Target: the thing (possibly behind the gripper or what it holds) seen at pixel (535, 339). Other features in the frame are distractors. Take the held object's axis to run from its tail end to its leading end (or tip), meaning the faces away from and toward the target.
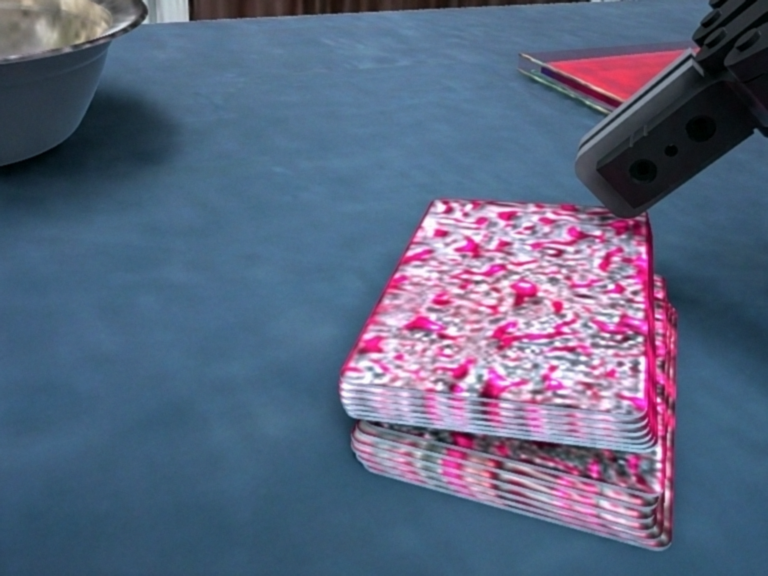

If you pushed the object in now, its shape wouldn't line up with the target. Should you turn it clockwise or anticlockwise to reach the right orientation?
Turn it clockwise.
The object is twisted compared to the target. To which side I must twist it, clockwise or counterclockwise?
Clockwise
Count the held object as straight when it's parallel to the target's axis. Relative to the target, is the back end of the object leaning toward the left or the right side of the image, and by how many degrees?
Toward the left side, 7.4 degrees
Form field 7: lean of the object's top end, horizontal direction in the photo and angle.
Left, 7.4°
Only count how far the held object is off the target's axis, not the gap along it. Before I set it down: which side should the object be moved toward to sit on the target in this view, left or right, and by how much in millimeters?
Right, 4.9 millimeters
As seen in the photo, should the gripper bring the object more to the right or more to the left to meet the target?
It should bring it more to the right.
